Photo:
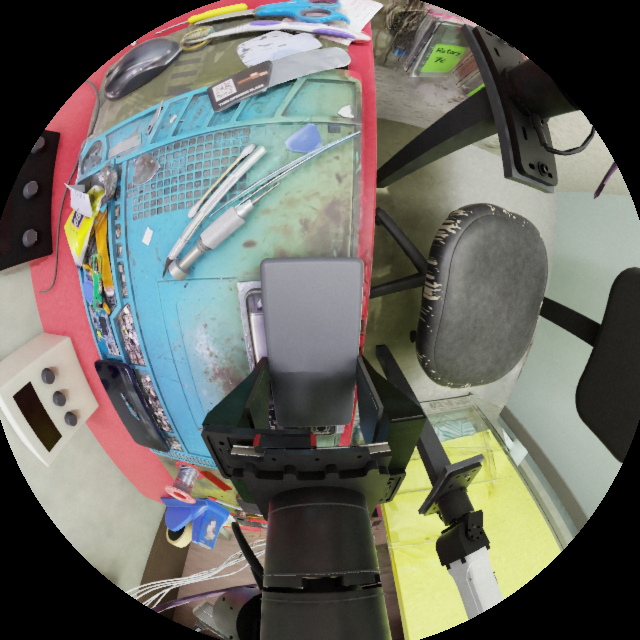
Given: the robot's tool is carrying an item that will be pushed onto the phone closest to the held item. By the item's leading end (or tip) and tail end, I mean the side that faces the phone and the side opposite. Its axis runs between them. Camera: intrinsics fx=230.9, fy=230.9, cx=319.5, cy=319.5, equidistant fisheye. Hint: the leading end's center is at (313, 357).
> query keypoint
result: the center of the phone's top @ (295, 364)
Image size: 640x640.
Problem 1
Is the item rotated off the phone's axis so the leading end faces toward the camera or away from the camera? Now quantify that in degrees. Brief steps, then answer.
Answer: If it were straight, the item would be seen about 31° from end-on
It's seen about 30° from end-on
Its tail end leans 31 - 30 = 1° toward the camera, so its leading end points away from the camera
Final answer: Away, 1 degree

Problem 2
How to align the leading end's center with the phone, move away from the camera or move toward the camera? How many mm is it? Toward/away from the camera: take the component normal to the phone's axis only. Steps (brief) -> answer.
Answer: Leading end at (313, 357), phone at (295, 364)
Gap along the axis ≈ 5.8 mm
Pushed straight on, it lands at (313, 353)
Its miss has a component of 11.6 px toward the camera
Scale that way ≈ 1.03 px/mm
Offset = 11.6 / 1.03 = 11.3 mm
Final answer: Away, 11.3 mm

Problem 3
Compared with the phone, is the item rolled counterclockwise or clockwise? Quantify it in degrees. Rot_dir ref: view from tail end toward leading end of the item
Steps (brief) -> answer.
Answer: Across its leading end, its midline runs from (267, 358) to (358, 356)
Matched to the phone, that would run from (267, 358) to (358, 355)
So it's rolled about 1° clockwise
Final answer: Clockwise, 1 degree

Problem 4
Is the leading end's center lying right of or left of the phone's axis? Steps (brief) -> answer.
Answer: Leading end at (313, 357), phone at (295, 364)
Gap along the axis ≈ 5.8 mm
Pushed straight on, it lands at (313, 353)
Its miss has a component of 17.5 px right
Scale that way ≈ 1.22 px/mm
Offset = 17.5 / 1.22 = 14.3 mm
Final answer: Right

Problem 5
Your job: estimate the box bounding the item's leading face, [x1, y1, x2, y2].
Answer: [259, 257, 363, 426]

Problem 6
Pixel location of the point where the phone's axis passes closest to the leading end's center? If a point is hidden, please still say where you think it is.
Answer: (294, 368)
